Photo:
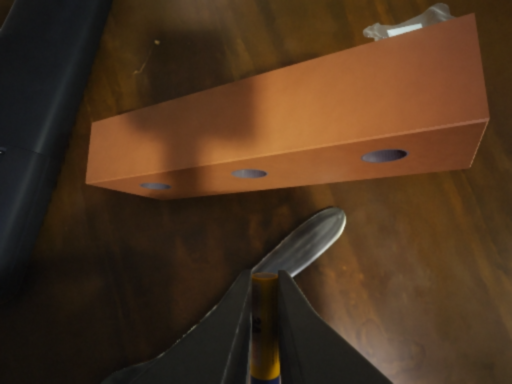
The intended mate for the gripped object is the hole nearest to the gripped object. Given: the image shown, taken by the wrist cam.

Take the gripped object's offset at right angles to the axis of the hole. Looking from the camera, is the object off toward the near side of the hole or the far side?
Far side

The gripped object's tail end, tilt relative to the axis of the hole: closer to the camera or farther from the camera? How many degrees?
farther, 10°
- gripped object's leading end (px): (264, 275)
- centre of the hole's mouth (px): (249, 173)
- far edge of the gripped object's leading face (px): (264, 272)
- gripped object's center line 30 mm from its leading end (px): (264, 362)
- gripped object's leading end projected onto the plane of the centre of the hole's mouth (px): (264, 177)
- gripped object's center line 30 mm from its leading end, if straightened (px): (264, 368)
